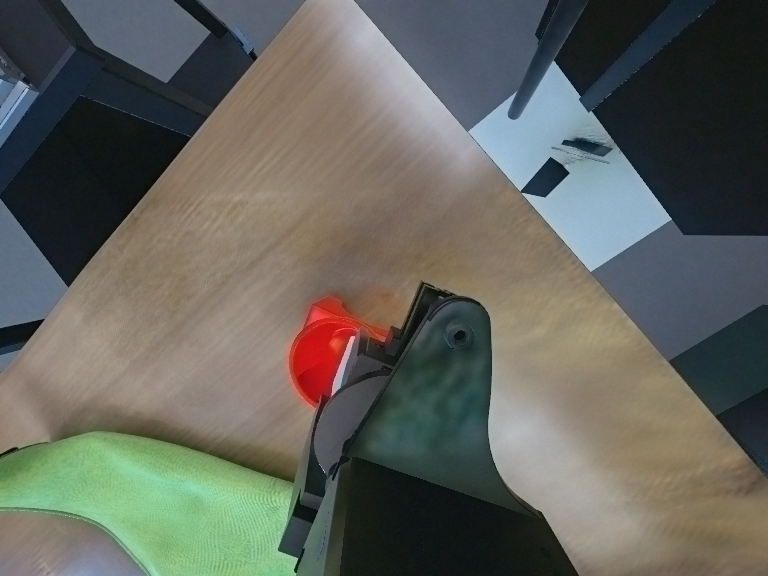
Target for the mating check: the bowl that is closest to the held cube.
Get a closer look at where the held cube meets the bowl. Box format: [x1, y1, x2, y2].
[210, 200, 520, 510]
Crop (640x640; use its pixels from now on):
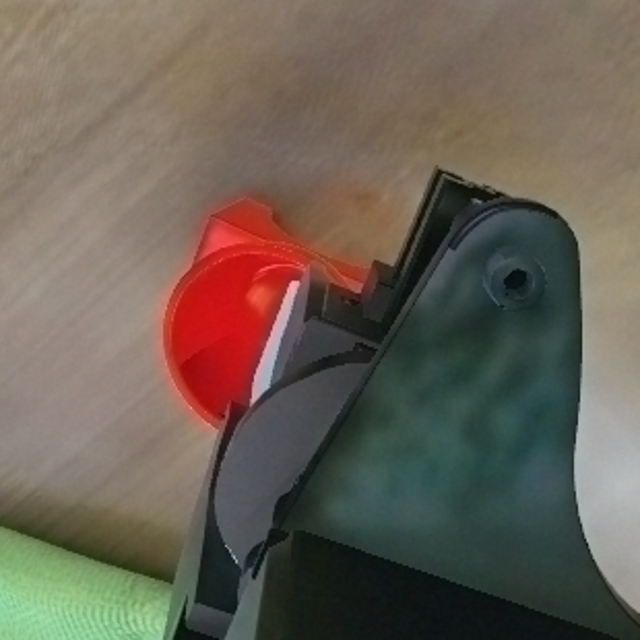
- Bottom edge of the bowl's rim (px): (263, 437)
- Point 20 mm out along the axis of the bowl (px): (228, 385)
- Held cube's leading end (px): (327, 346)

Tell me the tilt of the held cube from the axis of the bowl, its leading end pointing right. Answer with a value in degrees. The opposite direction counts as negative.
-15.7
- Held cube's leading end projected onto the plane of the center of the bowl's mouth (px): (335, 332)
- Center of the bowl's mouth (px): (261, 347)
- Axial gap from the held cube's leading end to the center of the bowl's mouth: 8.3 mm
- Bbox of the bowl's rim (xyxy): [171, 254, 354, 436]

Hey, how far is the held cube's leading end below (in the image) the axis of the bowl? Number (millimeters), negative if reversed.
-4.6

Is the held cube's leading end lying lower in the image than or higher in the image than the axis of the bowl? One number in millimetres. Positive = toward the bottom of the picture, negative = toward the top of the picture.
-4.6
